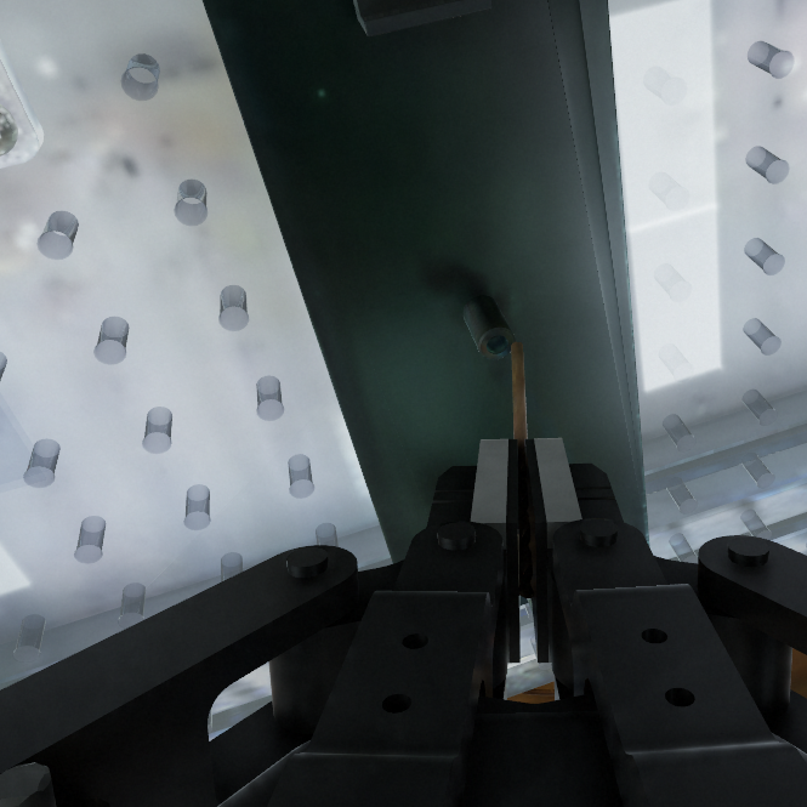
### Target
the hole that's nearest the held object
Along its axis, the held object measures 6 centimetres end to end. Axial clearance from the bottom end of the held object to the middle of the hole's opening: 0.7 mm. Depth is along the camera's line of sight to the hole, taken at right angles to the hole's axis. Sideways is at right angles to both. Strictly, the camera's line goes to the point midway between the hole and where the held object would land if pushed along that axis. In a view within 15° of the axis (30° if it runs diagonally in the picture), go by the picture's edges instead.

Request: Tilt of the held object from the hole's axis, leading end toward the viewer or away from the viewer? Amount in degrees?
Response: 0°
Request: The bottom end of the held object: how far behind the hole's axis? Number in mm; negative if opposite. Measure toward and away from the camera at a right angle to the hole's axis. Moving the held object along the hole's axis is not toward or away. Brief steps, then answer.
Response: Leading end at (517, 345), hole at (497, 344)
Gap along the axis ≈ 0.7 mm
Pushed straight in, it lands at (516, 343)
Its miss has a component of 7.6 px away from the viewer
Scale that way ≈ 3.87 px/mm
Offset = 7.6 / 3.87 = 2.0 mm
=> 2.0
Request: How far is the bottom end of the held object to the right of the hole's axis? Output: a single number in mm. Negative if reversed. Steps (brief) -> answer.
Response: Leading end at (517, 345), hole at (497, 344)
Gap along the axis ≈ 0.7 mm
Pushed straight in, it lands at (516, 343)
Its miss has a component of 17.4 px to the right
Scale that way ≈ 4.83 px/mm
Offset = 17.4 / 4.83 = 3.6 mm
=> 3.6
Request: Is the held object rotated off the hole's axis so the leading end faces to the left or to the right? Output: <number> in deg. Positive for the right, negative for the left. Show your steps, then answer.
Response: Leading end at (517, 345)
50 mm back along its center line: (524, 544)
If it were straight, that would be at (606, 512)
The difference has a component of 87.3 px to the left
At about 6.25 px/mm, that's 87.3 / 6.25 = 14.0 mm
Its back end leans asin(14.0 / 50) = 16° that way, so its leading end points to the right
=> 16
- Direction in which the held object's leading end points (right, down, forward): [-0.02, -0.62, 0.78]
